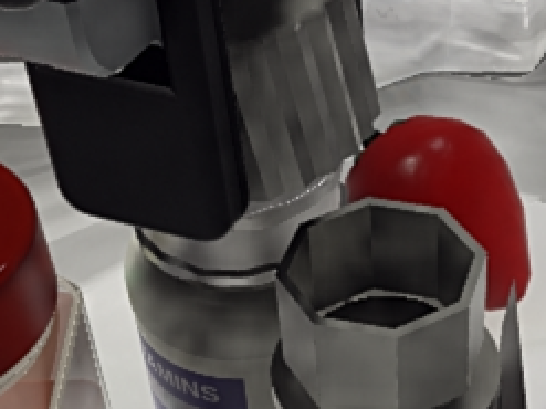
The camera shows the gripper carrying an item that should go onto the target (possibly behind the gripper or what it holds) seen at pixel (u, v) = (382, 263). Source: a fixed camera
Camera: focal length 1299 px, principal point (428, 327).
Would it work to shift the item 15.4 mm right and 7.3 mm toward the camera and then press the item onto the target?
Not yet. Swing the item's top 10° right and 5° toward the camera, pivoting on its bottom. Then make that move, and slide it straight on.

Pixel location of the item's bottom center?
(250, 132)

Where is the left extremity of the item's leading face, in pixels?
(120, 160)

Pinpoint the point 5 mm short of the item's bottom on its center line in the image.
(239, 97)

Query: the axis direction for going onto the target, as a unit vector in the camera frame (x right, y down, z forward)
[0.00, 0.72, 0.70]

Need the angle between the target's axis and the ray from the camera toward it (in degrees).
49°

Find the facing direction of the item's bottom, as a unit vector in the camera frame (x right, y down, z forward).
[0.18, 0.75, 0.63]

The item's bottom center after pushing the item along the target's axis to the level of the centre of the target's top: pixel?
(262, 235)
